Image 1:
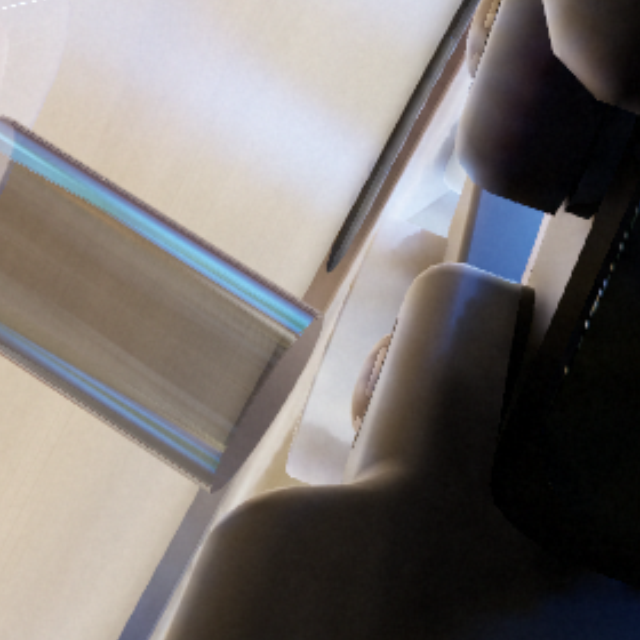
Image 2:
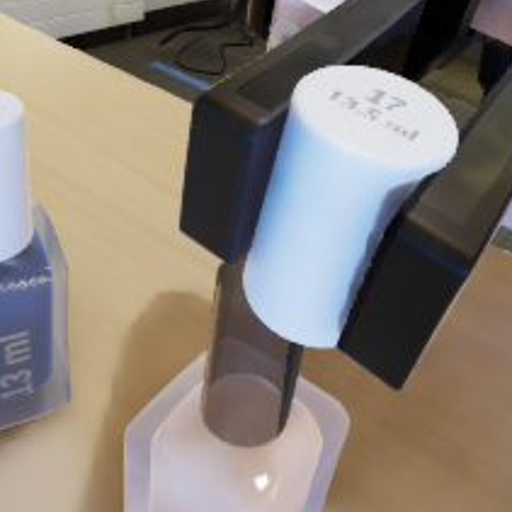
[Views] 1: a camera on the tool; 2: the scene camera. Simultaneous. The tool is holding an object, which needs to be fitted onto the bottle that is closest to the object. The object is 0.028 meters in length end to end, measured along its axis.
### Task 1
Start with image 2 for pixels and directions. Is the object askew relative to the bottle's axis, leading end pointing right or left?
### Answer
Left
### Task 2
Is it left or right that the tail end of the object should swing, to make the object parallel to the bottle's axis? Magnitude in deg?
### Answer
5° left
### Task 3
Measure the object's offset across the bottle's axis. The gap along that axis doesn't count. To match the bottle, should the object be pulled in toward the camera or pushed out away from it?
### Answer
Pushed out
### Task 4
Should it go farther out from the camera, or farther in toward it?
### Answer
Farther out from the camera, 2.4 mm.
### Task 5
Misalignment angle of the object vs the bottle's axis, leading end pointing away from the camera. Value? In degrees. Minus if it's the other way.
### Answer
9
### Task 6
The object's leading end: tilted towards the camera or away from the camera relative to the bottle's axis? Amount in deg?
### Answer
9° away
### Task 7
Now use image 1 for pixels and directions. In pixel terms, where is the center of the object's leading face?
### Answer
(337, 342)
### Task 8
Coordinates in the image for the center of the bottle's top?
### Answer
(269, 403)
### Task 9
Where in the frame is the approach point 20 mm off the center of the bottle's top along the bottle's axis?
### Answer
(540, 578)
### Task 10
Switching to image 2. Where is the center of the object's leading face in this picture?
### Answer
(311, 287)
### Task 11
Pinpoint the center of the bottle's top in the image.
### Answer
(267, 278)
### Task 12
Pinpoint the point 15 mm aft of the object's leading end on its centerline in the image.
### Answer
(343, 201)
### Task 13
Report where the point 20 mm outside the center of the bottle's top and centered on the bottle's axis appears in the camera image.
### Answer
(291, 143)
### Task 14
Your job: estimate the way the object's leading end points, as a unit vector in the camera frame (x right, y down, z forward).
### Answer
[-0.19, 0.76, 0.62]
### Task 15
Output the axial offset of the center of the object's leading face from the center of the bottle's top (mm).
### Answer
2.0
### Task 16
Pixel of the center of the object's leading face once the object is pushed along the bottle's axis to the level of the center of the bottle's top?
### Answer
(308, 300)
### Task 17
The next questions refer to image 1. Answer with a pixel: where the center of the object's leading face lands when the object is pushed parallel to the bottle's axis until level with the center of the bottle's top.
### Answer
(310, 325)
